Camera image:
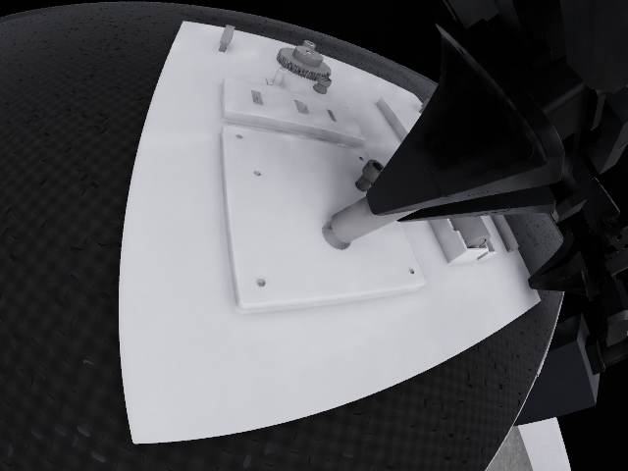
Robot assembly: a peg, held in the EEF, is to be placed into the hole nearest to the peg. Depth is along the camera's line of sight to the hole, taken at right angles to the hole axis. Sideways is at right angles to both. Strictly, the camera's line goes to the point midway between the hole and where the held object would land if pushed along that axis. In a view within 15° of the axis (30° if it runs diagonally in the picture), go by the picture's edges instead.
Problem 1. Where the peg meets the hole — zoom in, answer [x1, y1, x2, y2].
[300, 180, 400, 280]
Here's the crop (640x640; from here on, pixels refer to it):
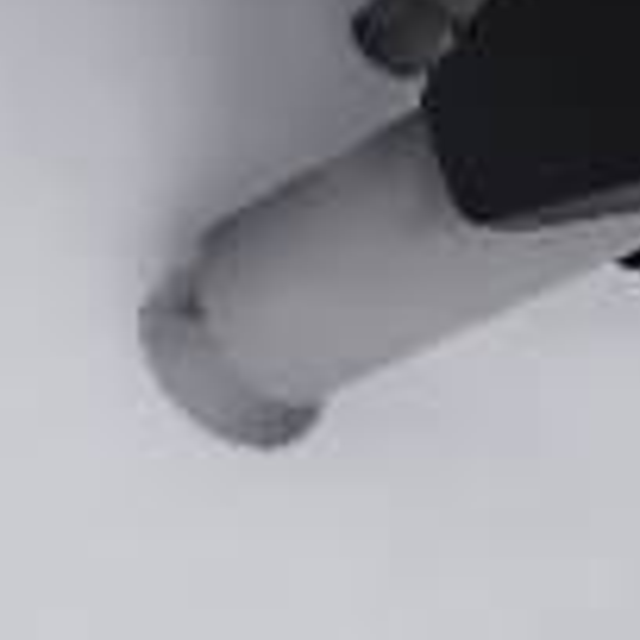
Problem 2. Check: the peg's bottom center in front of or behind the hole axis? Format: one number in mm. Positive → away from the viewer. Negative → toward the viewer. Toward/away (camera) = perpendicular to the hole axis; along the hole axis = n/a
0.2
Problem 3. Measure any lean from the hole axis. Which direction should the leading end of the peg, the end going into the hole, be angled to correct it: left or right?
right
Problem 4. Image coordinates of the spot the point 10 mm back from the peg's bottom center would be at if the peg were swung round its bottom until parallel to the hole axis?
(331, 239)
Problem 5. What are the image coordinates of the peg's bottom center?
(264, 311)
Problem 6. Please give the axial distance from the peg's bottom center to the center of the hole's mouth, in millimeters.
5.4 mm
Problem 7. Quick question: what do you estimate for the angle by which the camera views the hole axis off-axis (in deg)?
46 deg
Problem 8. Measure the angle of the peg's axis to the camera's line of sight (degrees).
55 deg
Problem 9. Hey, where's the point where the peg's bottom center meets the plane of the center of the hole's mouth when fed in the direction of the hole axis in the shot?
(231, 347)
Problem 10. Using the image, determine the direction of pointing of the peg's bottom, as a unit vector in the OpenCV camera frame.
[-0.66, 0.36, 0.66]
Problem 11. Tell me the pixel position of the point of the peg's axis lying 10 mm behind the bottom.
(360, 262)
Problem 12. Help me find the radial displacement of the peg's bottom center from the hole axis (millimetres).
0.6 mm
